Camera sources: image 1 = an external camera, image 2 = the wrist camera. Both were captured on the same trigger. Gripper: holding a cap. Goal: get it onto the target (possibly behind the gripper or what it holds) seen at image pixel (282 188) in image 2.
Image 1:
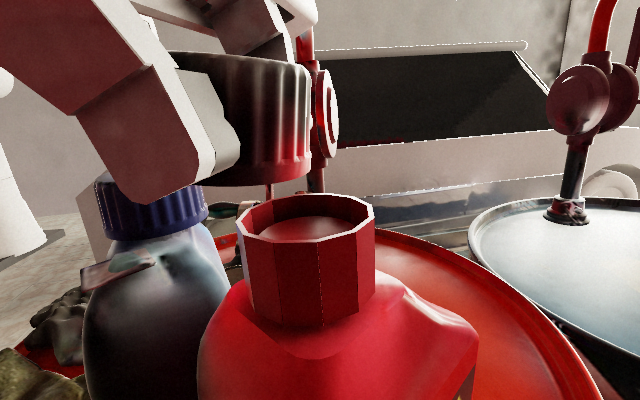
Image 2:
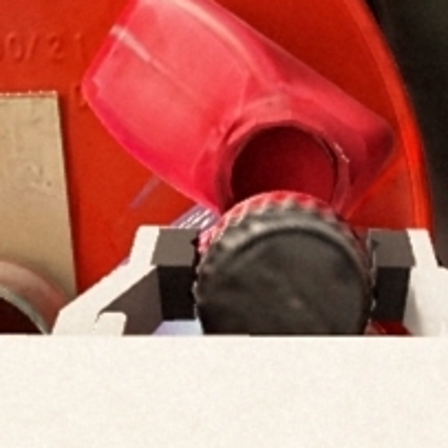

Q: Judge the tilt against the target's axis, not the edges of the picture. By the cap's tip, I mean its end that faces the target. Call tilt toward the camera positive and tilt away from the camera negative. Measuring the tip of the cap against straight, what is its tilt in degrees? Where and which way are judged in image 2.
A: -8°

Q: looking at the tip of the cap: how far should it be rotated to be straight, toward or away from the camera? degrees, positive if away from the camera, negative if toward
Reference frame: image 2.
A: -8°

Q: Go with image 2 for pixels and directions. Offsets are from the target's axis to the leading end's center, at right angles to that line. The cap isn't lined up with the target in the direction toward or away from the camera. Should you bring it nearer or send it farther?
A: Nearer

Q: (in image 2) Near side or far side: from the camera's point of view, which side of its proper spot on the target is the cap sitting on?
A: Far side
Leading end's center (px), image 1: [231, 163]
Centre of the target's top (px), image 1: [305, 212]
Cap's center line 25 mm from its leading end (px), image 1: [229, 67]
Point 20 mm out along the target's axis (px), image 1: [299, 141]
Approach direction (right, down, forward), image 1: [0.07, 0.95, 0.31]
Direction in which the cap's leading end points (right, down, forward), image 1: [-0.07, 0.94, 0.33]
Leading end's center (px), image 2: [283, 275]
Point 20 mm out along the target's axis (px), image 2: [283, 205]
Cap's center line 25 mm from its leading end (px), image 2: [284, 298]
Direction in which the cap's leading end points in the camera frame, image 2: [-0.04, -0.12, 0.99]
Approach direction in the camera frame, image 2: [-0.05, -0.25, 0.97]
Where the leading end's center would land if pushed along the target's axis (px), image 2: [283, 257]
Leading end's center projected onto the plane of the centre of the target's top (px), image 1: [239, 212]

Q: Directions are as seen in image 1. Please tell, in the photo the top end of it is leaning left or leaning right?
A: right
